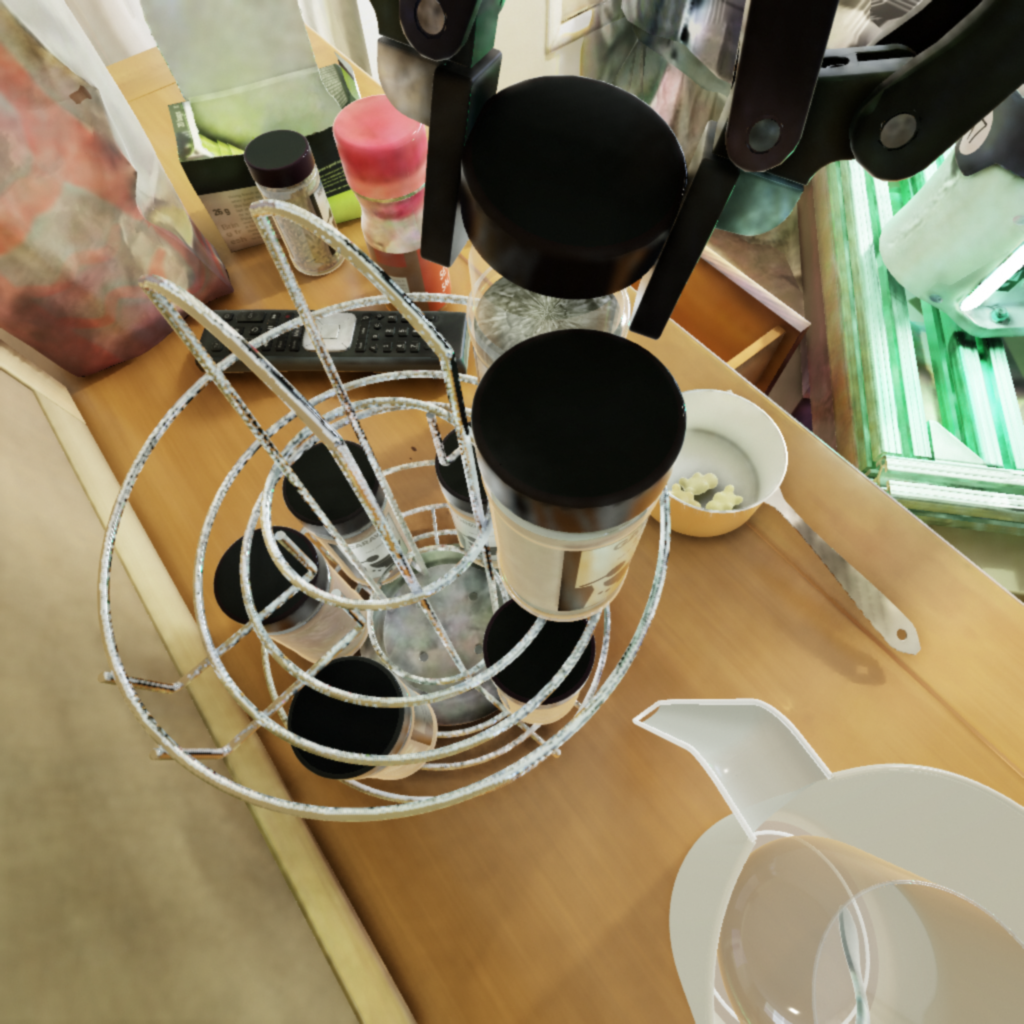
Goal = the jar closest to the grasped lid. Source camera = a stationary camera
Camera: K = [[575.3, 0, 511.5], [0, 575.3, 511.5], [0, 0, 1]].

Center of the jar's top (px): x=548, y=303
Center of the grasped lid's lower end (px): x=565, y=210
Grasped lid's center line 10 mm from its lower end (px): x=574, y=171
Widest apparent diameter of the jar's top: 166 px
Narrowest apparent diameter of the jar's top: 123 px
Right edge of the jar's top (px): x=631, y=304
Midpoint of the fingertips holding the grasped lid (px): x=545, y=284
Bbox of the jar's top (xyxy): [466, 244, 631, 369]
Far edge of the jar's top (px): x=550, y=244
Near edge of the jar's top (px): x=545, y=369
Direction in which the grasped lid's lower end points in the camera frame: [-0.09, 0.28, 0.96]
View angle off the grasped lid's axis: 45°
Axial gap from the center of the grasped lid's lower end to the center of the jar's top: 30.6 mm
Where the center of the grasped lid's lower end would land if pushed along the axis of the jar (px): x=559, y=315
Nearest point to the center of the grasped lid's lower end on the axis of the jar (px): x=551, y=197
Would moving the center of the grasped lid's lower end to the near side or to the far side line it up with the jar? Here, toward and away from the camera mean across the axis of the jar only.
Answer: Far side
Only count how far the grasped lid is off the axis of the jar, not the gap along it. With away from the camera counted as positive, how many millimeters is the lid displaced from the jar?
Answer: -4.3 mm
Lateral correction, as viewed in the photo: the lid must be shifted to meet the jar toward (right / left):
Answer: Left
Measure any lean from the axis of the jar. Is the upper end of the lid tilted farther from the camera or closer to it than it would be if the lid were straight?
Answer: closer
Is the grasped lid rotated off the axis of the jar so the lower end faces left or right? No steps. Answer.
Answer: Left
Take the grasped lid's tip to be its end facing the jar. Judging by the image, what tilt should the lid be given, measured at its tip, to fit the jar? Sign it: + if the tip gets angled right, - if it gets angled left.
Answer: 8°
